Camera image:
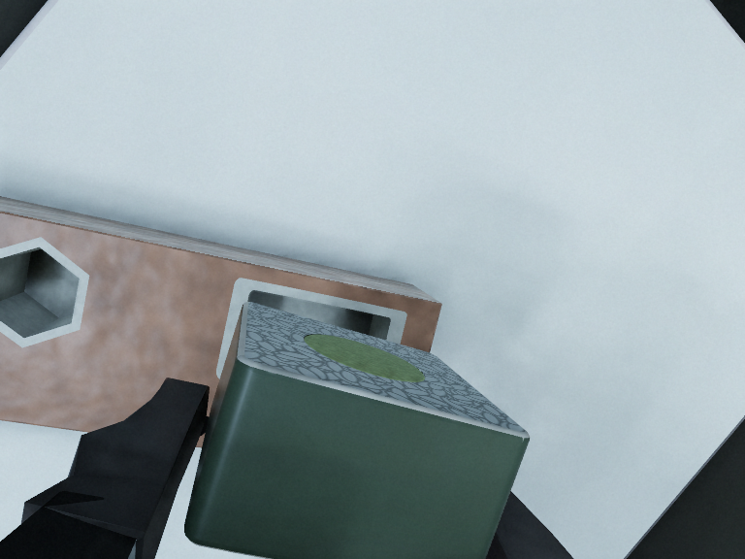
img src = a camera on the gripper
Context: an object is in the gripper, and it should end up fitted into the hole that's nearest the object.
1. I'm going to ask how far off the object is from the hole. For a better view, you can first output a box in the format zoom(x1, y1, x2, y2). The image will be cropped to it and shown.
zoom(110, 150, 510, 550)
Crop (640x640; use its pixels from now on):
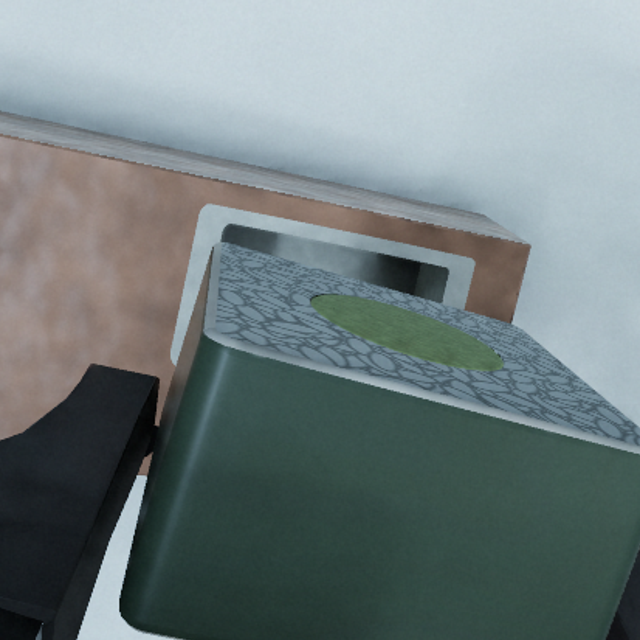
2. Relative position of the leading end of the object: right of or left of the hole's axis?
left
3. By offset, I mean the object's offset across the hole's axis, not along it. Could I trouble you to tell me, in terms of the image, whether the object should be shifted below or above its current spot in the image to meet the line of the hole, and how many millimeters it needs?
Below, 6.5 mm
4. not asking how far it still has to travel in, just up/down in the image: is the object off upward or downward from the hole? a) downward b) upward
b
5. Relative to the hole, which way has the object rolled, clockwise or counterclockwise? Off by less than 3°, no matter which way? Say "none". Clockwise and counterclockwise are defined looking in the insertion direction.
clockwise
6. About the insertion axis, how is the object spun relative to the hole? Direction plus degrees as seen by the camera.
CW 5°
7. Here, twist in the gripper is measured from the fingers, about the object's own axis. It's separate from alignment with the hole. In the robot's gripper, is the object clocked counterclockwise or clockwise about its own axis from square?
clockwise
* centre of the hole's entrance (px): [325, 310]
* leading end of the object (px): [347, 365]
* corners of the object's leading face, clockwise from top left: [215, 237], [521, 323], [466, 481], [162, 410]
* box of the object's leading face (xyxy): [162, 237, 521, 481]
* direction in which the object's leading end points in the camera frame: [-0.18, -0.16, 0.97]
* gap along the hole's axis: 47.1 mm
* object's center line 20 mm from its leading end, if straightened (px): [368, 437]
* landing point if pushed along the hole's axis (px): [320, 273]
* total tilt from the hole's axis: 1°
